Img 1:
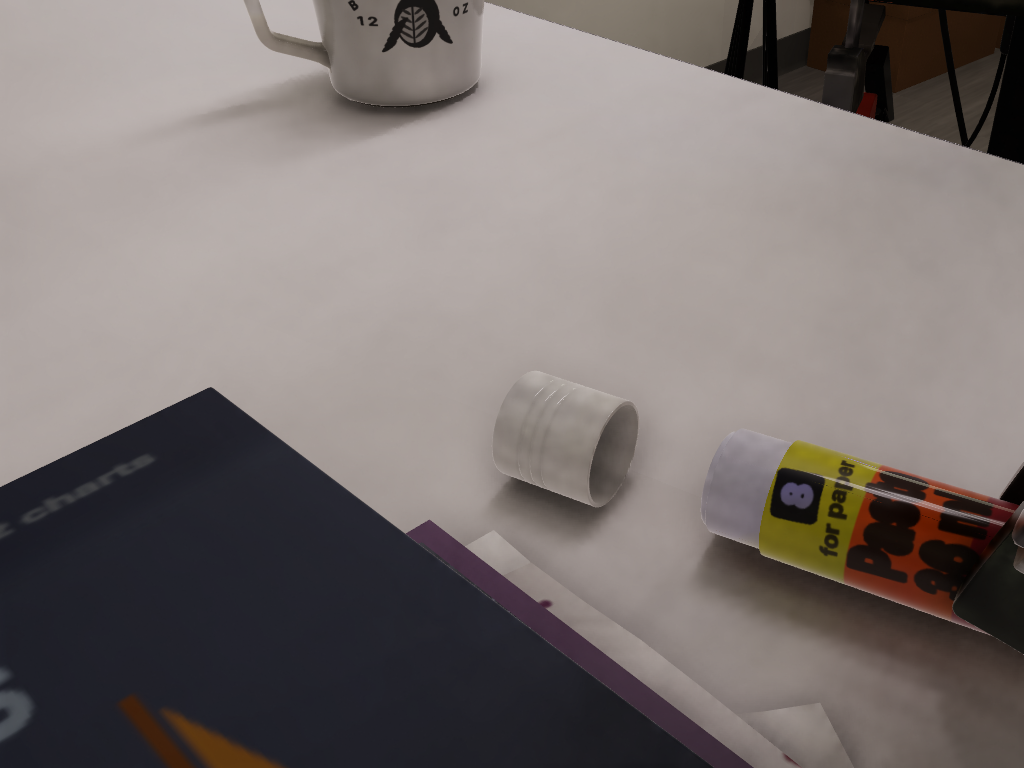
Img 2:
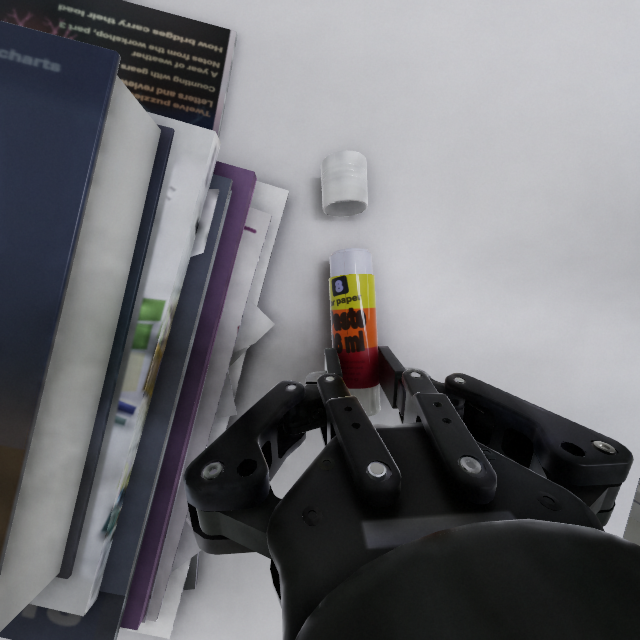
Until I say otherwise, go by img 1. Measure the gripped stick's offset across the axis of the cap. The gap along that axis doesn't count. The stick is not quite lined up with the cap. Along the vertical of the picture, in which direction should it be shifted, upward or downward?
Downward
